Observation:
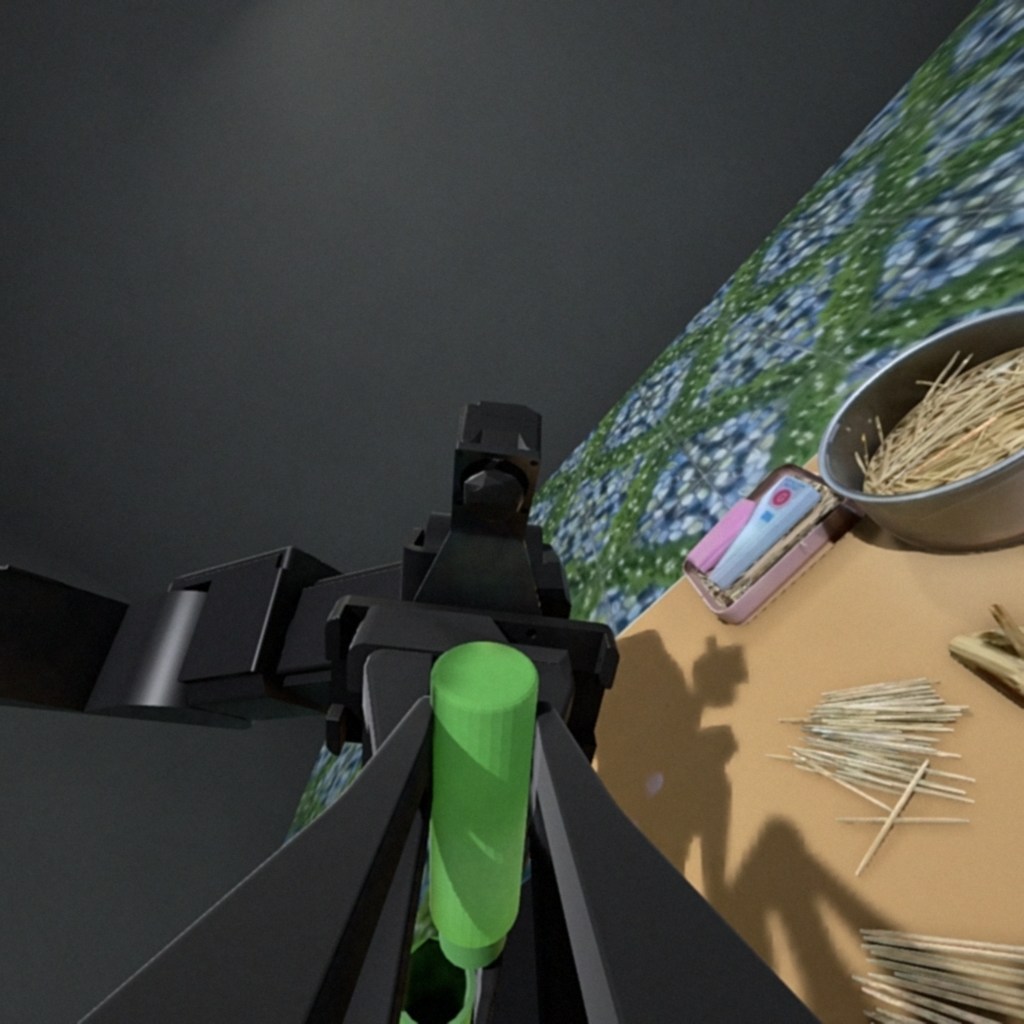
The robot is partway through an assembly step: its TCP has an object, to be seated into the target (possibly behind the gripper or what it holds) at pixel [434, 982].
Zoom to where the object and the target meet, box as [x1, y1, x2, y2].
[250, 634, 640, 1024]
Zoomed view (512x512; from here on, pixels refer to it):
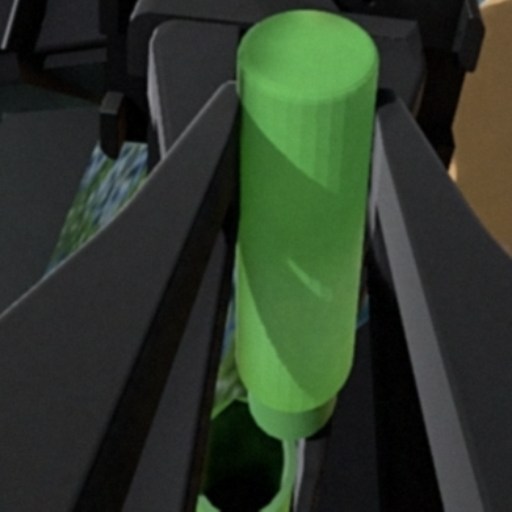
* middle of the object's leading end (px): (292, 390)
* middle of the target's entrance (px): (242, 457)
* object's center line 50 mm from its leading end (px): (303, 155)
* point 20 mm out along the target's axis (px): (252, 387)
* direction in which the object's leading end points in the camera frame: [-0.06, 0.94, 0.34]
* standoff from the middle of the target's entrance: 18 mm
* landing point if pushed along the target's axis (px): (282, 451)
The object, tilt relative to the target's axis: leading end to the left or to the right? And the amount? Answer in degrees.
right, 5°
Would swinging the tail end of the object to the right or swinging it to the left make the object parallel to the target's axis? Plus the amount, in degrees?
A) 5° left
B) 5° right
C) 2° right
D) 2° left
B
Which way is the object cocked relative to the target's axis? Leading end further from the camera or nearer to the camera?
nearer
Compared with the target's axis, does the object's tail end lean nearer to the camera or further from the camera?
further
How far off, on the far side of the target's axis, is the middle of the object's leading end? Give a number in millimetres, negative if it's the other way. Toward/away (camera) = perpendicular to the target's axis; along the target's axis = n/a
2
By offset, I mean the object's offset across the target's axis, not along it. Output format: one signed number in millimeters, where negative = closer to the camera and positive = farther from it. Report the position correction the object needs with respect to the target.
-2
